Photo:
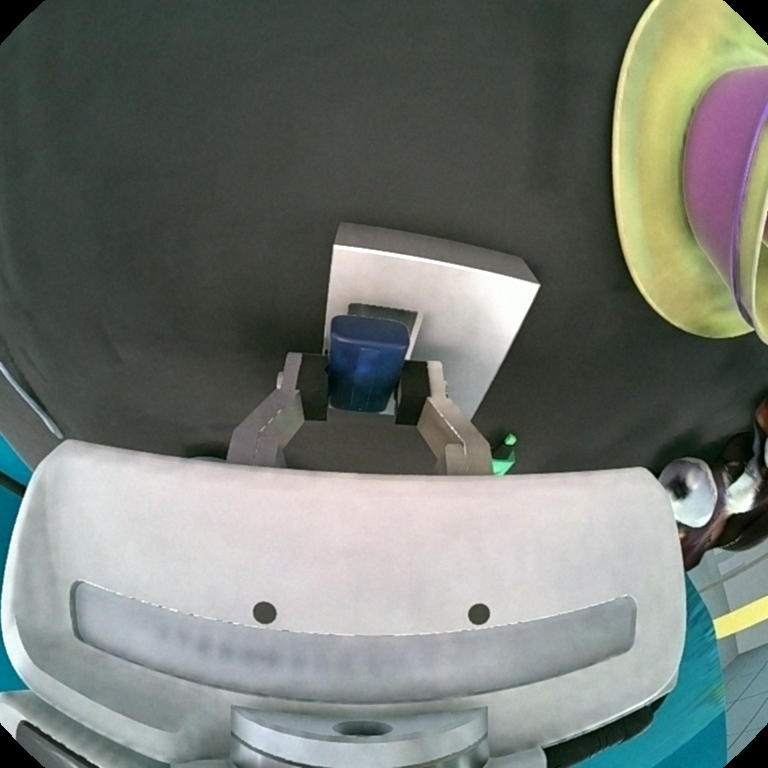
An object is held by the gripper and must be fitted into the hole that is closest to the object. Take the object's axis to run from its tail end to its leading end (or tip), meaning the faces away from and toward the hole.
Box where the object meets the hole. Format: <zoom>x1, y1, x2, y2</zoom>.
<zoom>290, 260, 470, 440</zoom>
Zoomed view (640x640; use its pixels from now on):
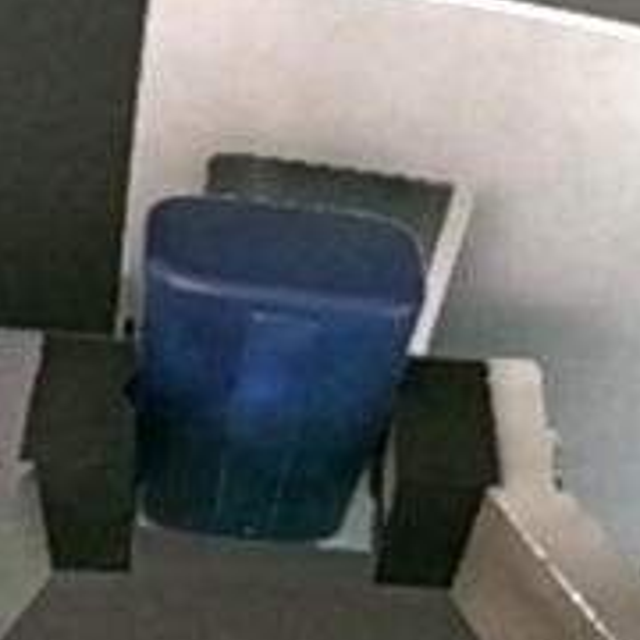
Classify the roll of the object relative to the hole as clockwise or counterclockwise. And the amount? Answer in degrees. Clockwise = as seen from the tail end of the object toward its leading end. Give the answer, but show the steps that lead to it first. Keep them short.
Across its leading end, its midline runs from [147, 324] to [372, 350]
Matched to the hole, that would run from [147, 324] to [372, 351]
So it's rolled about 1° counterclockwise
=> counterclockwise, 1°
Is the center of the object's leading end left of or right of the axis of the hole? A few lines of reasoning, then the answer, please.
Leading end at [260, 337], hole at [311, 320]
Gap along the axis ≈ 6.9 mm
Pushed straight in, it lands at [262, 294]
Its miss has a component of 49.3 px left
Scale that way ≈ 9.47 px/mm
Offset = 49.3 / 9.47 = 5.2 mm
=> left
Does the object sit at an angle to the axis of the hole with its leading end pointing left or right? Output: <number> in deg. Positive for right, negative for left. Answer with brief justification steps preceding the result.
Leading end at [260, 337]
10 mm back along its center line: [256, 413]
If it were straight, that would be at [257, 406]
The difference has a component of 0.7 px left
At about 10.5 px/mm, that's 0.7 / 10.5 = 0.1 mm
Its tail end leans asin(0.1 / 10) = 1° that way, so its leading end points right
=> 1
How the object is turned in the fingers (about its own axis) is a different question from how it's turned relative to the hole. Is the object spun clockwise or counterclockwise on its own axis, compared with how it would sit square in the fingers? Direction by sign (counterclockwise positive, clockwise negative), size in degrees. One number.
-3
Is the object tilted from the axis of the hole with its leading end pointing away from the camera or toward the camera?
toward
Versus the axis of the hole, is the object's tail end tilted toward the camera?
no
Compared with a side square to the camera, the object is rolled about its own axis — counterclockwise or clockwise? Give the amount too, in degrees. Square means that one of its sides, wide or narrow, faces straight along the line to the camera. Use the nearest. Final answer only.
clockwise, 5°
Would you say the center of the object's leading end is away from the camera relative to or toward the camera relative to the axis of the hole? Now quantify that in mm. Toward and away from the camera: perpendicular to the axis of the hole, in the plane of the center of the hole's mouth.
toward, 3.4 mm
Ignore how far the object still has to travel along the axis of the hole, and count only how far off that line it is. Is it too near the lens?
Yes
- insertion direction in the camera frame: [-0.01, -0.72, 0.70]
